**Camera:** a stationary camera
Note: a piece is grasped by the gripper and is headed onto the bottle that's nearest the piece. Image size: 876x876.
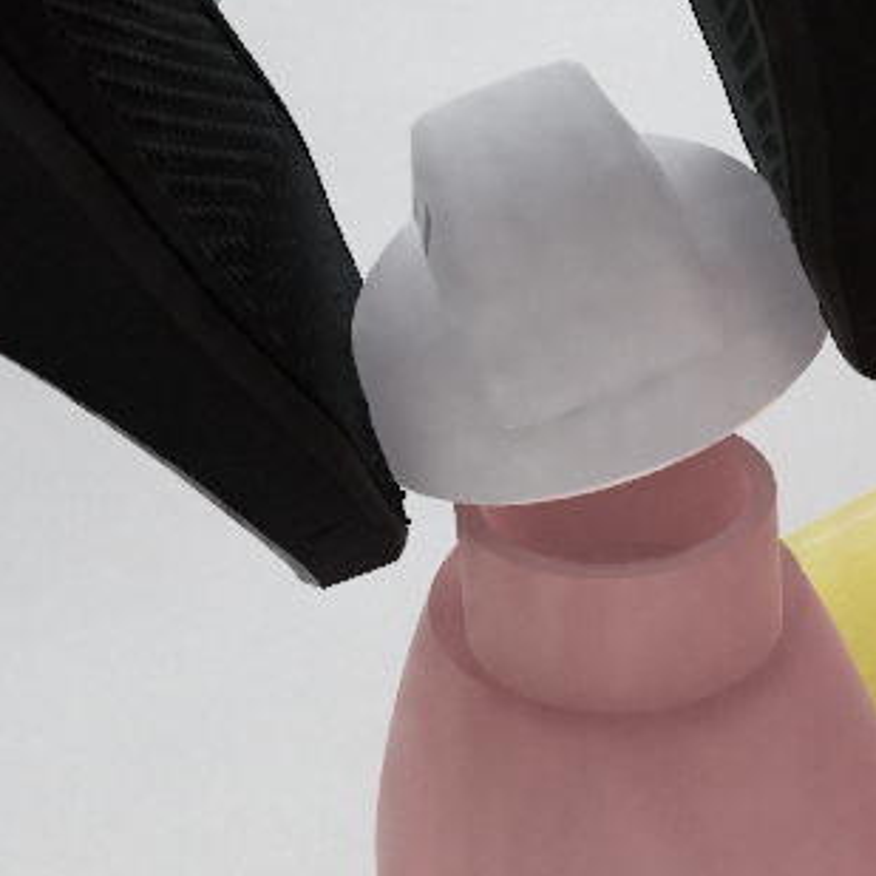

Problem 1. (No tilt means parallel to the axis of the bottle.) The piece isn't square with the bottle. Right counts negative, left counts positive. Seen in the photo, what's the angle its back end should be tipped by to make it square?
-14°
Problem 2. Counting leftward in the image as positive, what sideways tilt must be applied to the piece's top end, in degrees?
-14°
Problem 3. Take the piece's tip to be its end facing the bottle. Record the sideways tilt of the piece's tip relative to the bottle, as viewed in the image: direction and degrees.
Right, 14°
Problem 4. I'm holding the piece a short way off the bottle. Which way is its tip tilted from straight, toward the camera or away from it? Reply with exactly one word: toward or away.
toward
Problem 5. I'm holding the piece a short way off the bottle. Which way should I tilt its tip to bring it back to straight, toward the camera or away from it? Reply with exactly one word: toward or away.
away
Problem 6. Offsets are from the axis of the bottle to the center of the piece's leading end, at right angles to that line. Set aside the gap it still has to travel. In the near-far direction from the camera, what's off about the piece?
It's too far from the camera.
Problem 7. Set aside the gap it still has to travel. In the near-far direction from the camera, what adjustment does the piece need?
Move it nearer the camera.
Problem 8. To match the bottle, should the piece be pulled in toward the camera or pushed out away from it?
Pulled in
